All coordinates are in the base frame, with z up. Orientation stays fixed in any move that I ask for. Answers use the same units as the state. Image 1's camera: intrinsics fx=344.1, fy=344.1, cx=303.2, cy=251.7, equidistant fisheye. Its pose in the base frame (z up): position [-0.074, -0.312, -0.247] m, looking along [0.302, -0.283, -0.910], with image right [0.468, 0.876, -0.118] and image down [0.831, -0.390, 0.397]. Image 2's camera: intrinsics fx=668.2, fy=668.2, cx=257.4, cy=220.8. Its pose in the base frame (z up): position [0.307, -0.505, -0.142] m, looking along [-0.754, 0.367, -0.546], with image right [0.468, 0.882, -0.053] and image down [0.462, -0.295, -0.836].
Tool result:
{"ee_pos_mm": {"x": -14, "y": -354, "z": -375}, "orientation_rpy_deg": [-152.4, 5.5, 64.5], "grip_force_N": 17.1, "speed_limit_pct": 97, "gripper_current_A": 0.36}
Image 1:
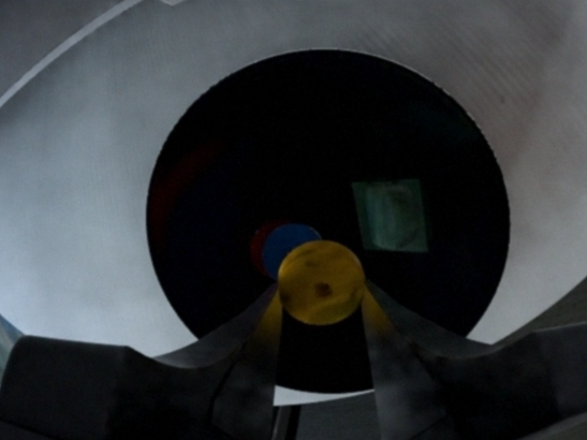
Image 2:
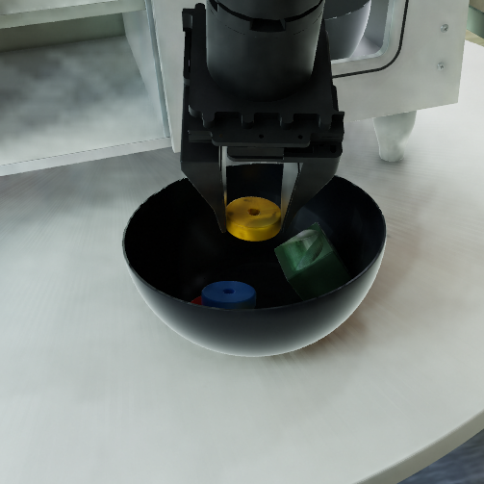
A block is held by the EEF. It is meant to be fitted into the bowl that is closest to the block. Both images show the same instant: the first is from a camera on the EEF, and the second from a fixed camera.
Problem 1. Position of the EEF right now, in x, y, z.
{"x": -14, "y": -354, "z": -375}

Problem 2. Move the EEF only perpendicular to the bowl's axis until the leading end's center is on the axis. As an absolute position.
{"x": -21, "y": -350, "z": -375}
